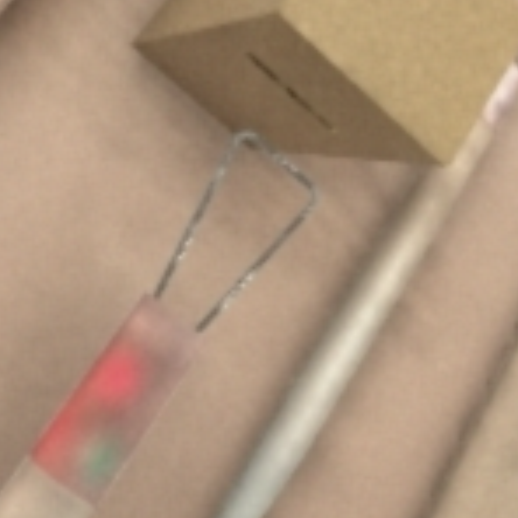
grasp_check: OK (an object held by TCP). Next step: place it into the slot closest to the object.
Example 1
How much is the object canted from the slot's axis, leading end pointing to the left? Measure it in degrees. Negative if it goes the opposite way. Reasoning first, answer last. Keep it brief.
Leading end at x=284, y=158
50 mm back along its center line: x=124, y=389
If it were straight, that would be at x=125, y=391
The difference has a component of 2.0 px to the left
At about 5.8 px/mm, that's 2.0 / 5.8 = 0.3 mm
Its rear end leans asin(0.3 / 50) = 0° that way
So: 0
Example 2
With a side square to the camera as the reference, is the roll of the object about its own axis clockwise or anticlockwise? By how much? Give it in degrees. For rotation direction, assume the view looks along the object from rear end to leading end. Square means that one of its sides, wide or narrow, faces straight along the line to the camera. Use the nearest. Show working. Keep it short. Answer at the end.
Across its leading end, its midline runs from x=246, y=125 to x=321, y=191
Square to the camera, that would run from x=241, y=127 to x=328, y=190
So it's rolled about 23° clockwise
So: clockwise, 23 degrees
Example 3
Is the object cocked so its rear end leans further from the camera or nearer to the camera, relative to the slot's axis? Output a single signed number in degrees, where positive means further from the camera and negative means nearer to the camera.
1
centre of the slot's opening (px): x=291, y=93
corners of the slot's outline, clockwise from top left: x=244, y=53, x=250, y=52, x=338, y=132, x=331, y=131
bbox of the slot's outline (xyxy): [244, 52, 338, 132]
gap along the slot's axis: 9.7 mm
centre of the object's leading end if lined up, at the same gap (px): x=263, y=133
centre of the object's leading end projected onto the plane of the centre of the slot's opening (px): x=311, y=119
